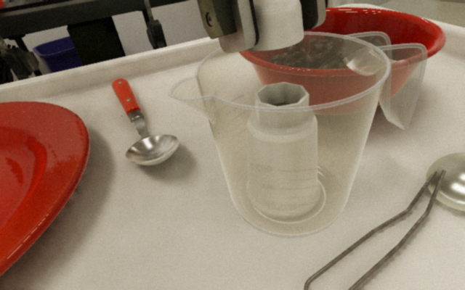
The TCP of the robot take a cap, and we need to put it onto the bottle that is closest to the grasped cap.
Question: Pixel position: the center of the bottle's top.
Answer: (280, 94)
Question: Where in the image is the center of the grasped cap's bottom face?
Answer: (266, 37)
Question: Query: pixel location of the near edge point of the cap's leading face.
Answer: (266, 50)
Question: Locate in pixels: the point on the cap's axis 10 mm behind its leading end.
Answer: (265, 14)
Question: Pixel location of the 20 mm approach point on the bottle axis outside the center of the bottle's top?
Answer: (280, 53)
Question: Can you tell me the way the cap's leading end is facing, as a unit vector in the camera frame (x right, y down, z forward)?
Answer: [0.11, 0.80, 0.60]
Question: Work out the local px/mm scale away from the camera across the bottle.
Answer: 1.0
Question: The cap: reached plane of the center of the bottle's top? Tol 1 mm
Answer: No
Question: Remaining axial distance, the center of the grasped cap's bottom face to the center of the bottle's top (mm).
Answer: 26.3 mm
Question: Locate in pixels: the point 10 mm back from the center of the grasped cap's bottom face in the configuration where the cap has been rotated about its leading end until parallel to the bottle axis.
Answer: (265, 14)
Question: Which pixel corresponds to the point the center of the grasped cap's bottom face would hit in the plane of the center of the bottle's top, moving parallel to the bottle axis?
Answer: (268, 91)
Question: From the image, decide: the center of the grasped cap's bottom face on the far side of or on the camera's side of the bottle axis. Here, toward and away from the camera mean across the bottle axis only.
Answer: Far side
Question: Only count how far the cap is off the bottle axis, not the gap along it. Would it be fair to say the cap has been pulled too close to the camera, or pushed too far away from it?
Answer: pushed
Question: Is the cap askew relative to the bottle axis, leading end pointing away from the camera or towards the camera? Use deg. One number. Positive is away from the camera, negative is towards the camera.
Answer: 0
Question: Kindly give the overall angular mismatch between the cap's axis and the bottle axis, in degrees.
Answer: 1
